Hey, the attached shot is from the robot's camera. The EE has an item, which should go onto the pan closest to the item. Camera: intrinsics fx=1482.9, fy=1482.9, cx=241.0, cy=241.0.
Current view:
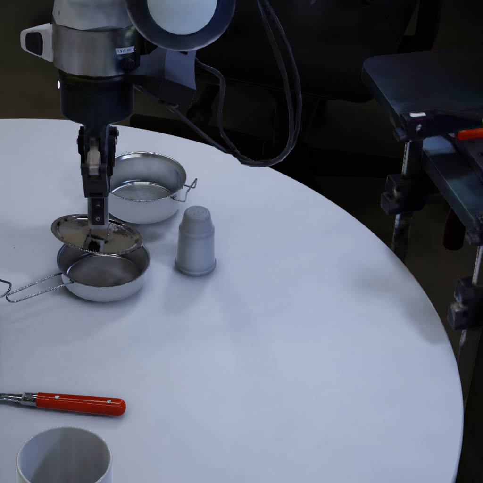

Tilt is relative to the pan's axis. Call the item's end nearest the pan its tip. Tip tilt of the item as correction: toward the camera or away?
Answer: As correction, the tip should be tilted 12° away from the camera.
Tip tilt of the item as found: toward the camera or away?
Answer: As found, the tip is tilted 12° toward the camera.
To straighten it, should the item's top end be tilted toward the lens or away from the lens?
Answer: Toward the lens, 12 degrees.
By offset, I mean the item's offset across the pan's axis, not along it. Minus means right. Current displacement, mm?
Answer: 6.0 mm
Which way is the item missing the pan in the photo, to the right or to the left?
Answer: It's missing it to the left.
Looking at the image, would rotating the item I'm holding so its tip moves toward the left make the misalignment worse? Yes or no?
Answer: Yes
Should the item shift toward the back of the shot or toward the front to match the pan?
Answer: Toward the front
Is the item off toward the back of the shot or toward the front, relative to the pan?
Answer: Toward the back
